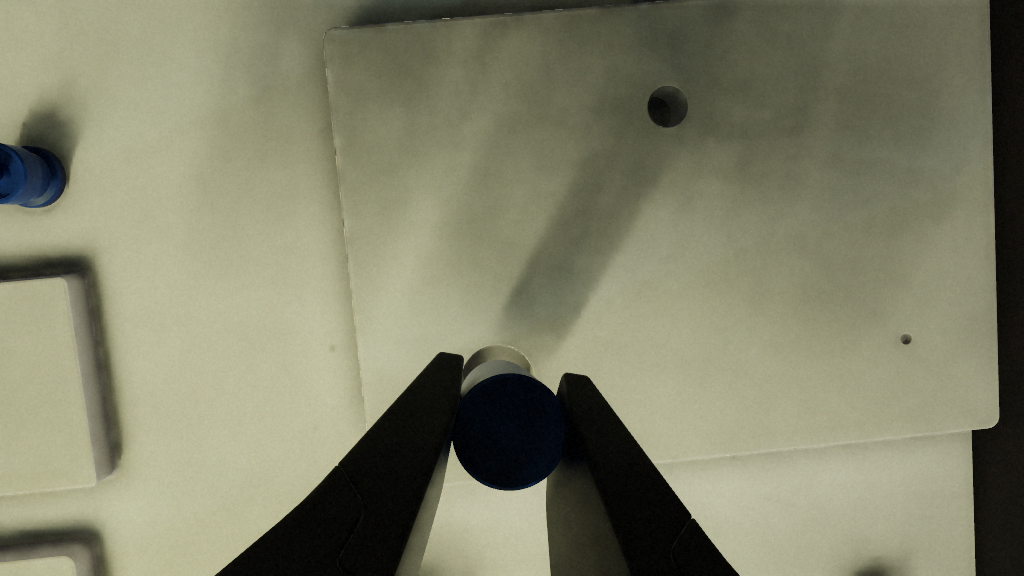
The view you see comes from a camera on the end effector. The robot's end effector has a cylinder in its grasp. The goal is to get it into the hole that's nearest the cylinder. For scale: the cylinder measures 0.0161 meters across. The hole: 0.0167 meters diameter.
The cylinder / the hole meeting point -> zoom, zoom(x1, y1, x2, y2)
zoom(360, 276, 660, 576)
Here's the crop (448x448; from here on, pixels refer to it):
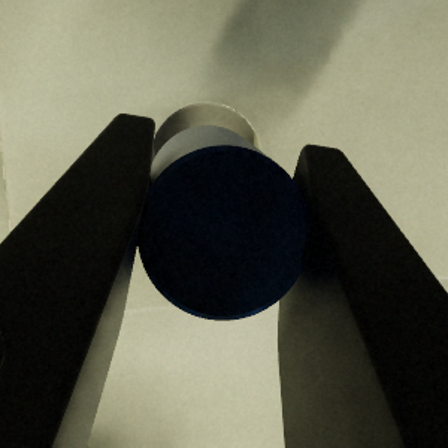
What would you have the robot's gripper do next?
Tilt the cylinder's tail end 9 deg toward the bottom of the picture, pivoting on its leading end. Then push it straight in.
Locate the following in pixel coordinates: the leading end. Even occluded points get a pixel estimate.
x=207, y=184
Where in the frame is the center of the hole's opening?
x=206, y=156
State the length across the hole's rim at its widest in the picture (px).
110
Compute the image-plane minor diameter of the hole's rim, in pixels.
107
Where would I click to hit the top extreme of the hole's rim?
x=205, y=102
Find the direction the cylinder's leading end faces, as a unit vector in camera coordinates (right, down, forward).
[-0.05, 0.06, 1.00]
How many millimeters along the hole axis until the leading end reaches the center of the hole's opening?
Can't tell exactly from nearly end-on: probably 6 to 24 mm. A side view would settle it.
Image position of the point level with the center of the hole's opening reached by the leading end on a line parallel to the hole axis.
x=203, y=155
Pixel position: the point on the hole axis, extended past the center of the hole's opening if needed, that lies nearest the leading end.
x=209, y=185
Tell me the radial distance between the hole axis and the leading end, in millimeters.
0
